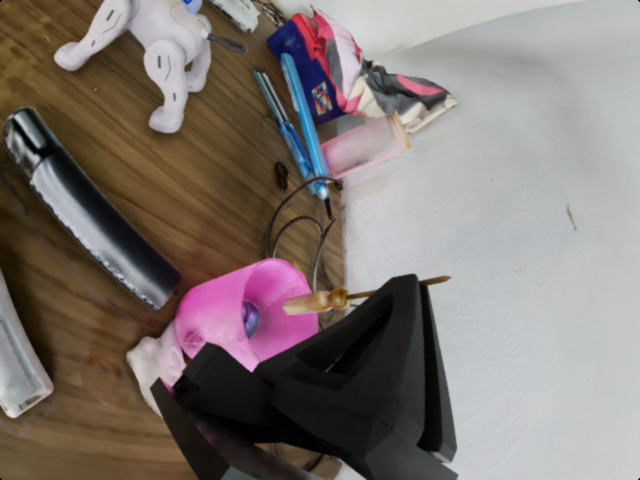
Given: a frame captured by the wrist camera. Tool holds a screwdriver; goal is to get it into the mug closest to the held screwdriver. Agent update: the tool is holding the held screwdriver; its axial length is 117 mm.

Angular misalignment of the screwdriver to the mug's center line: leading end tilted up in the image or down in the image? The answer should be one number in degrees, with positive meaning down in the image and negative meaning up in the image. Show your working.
Leading end at x=287, y=306
50 mm back along its center line: x=339, y=298
If it were straight, that would be at x=351, y=294
The difference has a component of 2.6 px down in the image
At about 1.69 px/mm, that's 2.6 / 1.69 = 1.5 mm
Its tail end leans asin(1.5 / 50) = 2° that way, so its leading end points up in the image
=> -2

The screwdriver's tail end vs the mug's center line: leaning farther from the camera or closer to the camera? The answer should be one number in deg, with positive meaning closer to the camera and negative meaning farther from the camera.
15

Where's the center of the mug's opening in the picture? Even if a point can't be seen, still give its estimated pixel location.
x=285, y=315

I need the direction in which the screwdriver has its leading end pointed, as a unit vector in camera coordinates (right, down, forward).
[-0.67, 0.26, 0.69]

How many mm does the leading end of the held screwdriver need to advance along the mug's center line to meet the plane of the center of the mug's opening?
3.1 mm
